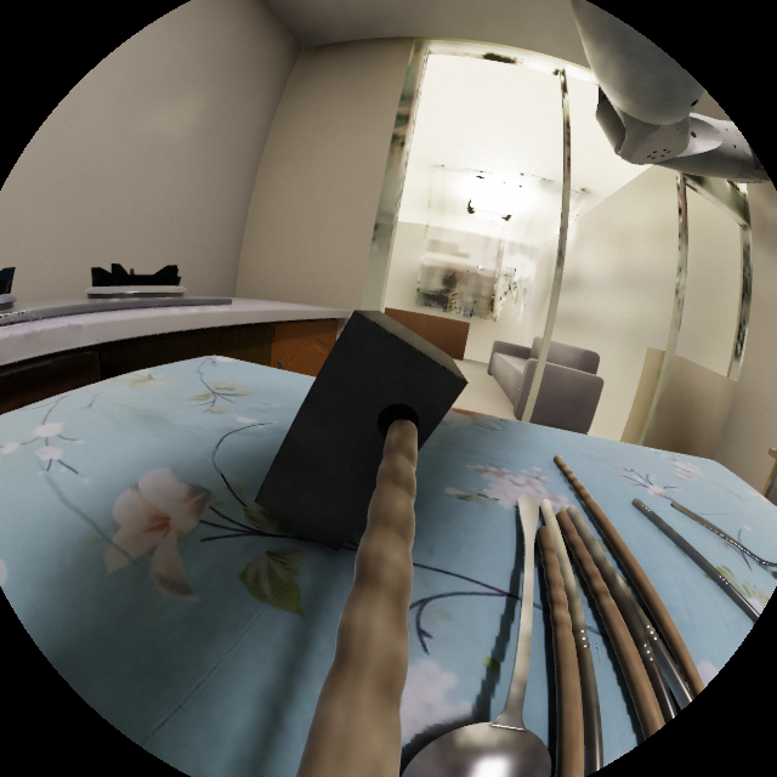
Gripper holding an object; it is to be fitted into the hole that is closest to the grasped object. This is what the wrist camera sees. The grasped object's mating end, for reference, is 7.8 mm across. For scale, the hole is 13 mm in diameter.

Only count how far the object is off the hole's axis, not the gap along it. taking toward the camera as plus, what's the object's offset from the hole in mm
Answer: +2.8 mm
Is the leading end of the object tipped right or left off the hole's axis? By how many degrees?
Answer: 0 degrees
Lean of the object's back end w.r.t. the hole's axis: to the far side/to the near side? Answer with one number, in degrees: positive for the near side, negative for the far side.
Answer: 0
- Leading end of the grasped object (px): [402, 431]
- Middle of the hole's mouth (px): [398, 423]
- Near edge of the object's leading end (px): [405, 418]
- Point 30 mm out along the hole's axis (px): [388, 474]
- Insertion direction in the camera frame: [0.10, -0.25, 0.96]
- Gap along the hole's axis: 11.8 mm
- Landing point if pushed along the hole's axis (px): [405, 416]
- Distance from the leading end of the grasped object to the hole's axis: 3.2 mm
